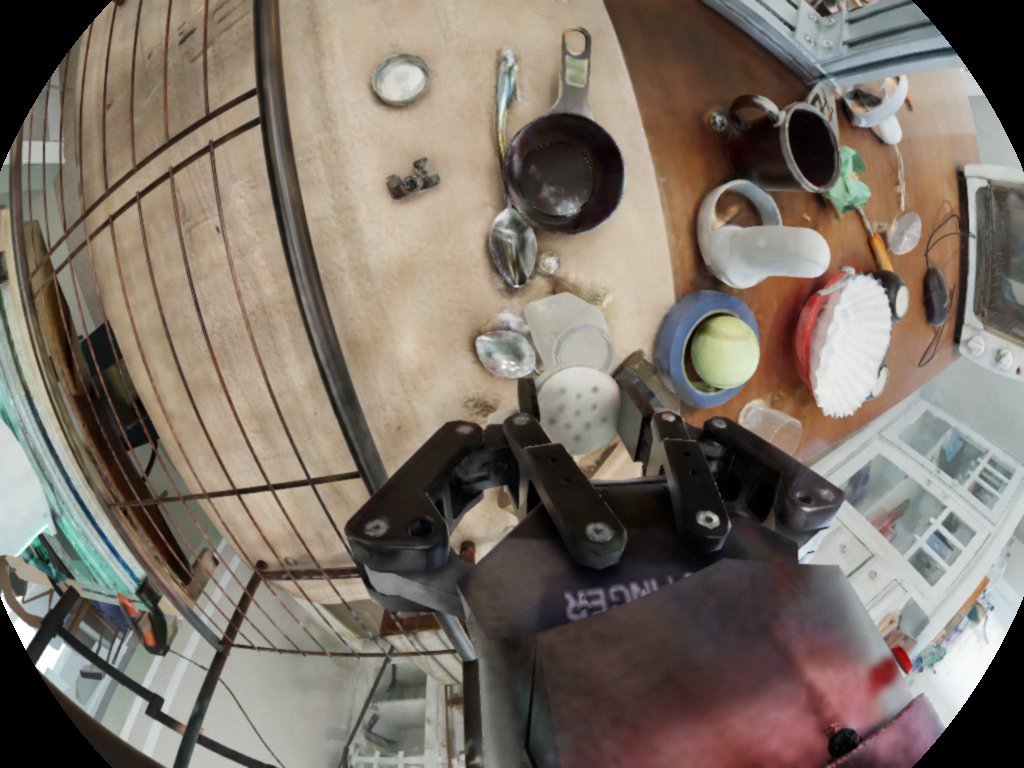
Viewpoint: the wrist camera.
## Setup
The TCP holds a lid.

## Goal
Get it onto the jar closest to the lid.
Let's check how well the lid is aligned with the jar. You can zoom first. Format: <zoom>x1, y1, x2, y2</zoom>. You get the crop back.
<zoom>430, 290, 680, 540</zoom>
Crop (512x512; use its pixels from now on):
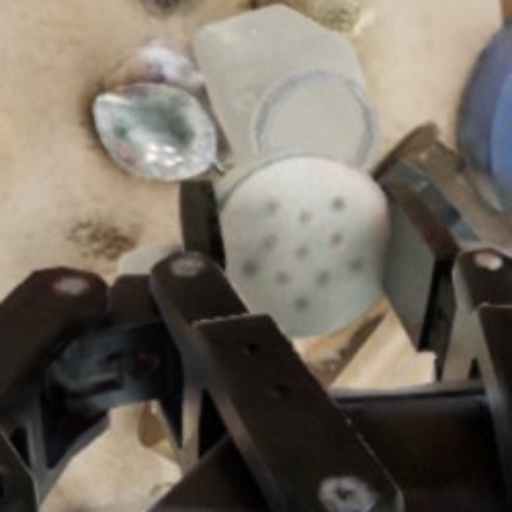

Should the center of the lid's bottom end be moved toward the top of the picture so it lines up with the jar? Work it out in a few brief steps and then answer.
Leading end at x=289, y=233, jar at x=321, y=137
Gap along the axis ≈ 46.1 mm
Pushed straight on, it lands at x=251, y=165
Its miss has a component of 26.2 px toward the bottom of the picture
Scale that way ≈ 3.39 px/mm
Offset = 26.2 / 3.39 = 7.7 mm
Answer: Yes

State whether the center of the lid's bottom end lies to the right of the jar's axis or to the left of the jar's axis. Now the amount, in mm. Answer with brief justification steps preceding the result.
Leading end at x=289, y=233, jar at x=321, y=137
Gap along the axis ≈ 46.1 mm
Pushed straight on, it lands at x=251, y=165
Its miss has a component of 69.6 px to the left
Scale that way ≈ 3.46 px/mm
Offset = 69.6 / 3.46 = 20.1 mm
Answer: Left, 20.1 mm

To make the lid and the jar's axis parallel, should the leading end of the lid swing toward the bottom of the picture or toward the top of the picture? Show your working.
Leading end at x=289, y=233
10 mm back along its center line: x=297, y=243
If it were straight, that would be at x=299, y=252
The difference has a component of 9.0 px toward the top of the picture
At about 4.23 px/mm, that's 9.0 / 4.23 = 2.1 mm
Its rear end leans asin(2.1 / 10) = 12° that way, so its leading end points toward the bottom of the picture
Answer: Up

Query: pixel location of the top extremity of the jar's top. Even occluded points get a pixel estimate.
x=325, y=76

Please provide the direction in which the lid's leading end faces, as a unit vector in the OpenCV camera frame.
[-0.04, -0.16, 0.99]

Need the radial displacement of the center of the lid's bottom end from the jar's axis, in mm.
21.6 mm
